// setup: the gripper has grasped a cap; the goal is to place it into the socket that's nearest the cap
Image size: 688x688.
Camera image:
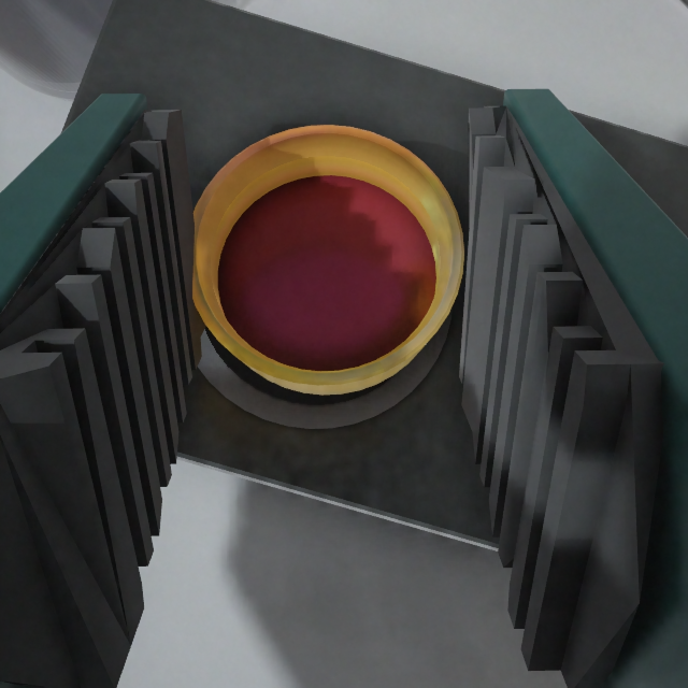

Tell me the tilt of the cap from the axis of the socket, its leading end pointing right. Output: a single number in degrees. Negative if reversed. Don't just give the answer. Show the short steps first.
Leading end at (327, 284)
10 mm back along its center line: (324, 248)
If it were straight, that would be at (335, 255)
The difference has a component of 12.2 px left
At about 10.42 px/mm, that's 12.2 / 10.42 = 1.2 mm
Its rear end leans asin(1.2 / 10) = 7° that way, so its leading end points right
Final answer: 7
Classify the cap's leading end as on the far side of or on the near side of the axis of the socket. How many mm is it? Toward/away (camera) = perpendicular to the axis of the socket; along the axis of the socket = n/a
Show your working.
Leading end at (327, 284), socket at (315, 289)
Gap along the axis ≈ 9.8 mm
Pushed straight in, it lands at (321, 306)
Its miss has a component of 15.3 px to the near side
Scale that way ≈ 8.06 px/mm
Offset = 15.3 / 8.06 = 1.9 mm
Final answer: Near side, 1.9 mm
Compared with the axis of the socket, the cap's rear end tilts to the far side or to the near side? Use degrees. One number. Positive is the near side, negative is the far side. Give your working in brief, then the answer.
Leading end at (327, 284)
10 mm back along its center line: (324, 248)
If it were straight, that would be at (335, 255)
The difference has a component of 4.5 px to the far side
At about 9.92 px/mm, that's 4.5 / 9.92 = 0.5 mm
Its rear end leans asin(0.5 / 10) = 3° that way, so its leading end points to the near side
Final answer: -3
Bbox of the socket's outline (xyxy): [198, 180, 430, 404]
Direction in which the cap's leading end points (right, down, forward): [0.01, 0.27, 0.96]
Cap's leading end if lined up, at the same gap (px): (321, 265)
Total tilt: 7°
